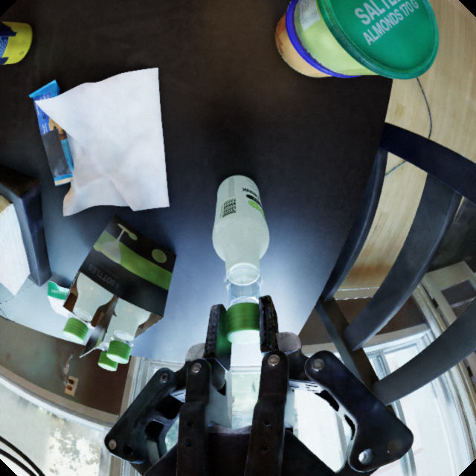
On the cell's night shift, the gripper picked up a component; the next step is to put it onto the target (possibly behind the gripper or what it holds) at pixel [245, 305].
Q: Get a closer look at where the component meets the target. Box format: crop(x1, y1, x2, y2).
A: crop(210, 270, 310, 370)
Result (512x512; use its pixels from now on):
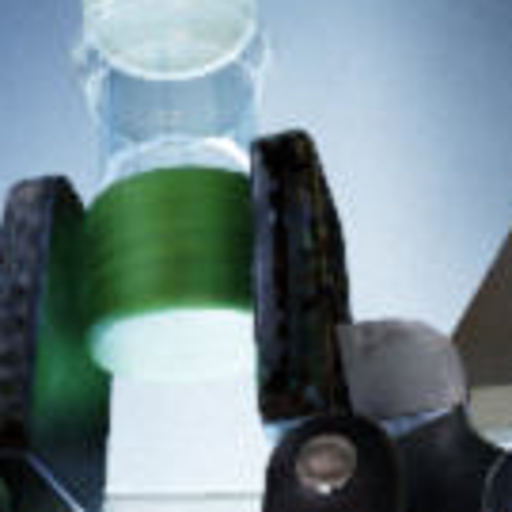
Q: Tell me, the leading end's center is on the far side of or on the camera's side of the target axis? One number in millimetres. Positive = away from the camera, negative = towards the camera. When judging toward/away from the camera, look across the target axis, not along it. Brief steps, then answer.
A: Leading end at (185, 218), target at (180, 182)
Gap along the axis ≈ 3.7 mm
Pushed straight on, it lands at (184, 194)
Its miss has a component of 11.3 px away from the camera
Scale that way ≈ 4.63 px/mm
Offset = 11.3 / 4.63 = 2.4 mm
So: 2.4
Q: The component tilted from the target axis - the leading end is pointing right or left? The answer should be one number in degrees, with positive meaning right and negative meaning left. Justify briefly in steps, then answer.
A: Leading end at (185, 218)
10 mm back along its center line: (187, 290)
If it were straight, that would be at (189, 288)
The difference has a component of 2.0 px left
At about 8.54 px/mm, that's 2.0 / 8.54 = 0.2 mm
Its rear end leans asin(0.2 / 10) = 1° that way, so its leading end points right
So: 1
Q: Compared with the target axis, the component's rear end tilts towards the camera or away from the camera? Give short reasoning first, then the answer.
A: If it were straight, the component would be seen about 56° from end-on
It's seen about 60° from end-on
Its rear end leans 60 - 56 = 4° away from the camera, so its leading end points towards the camera
So: away
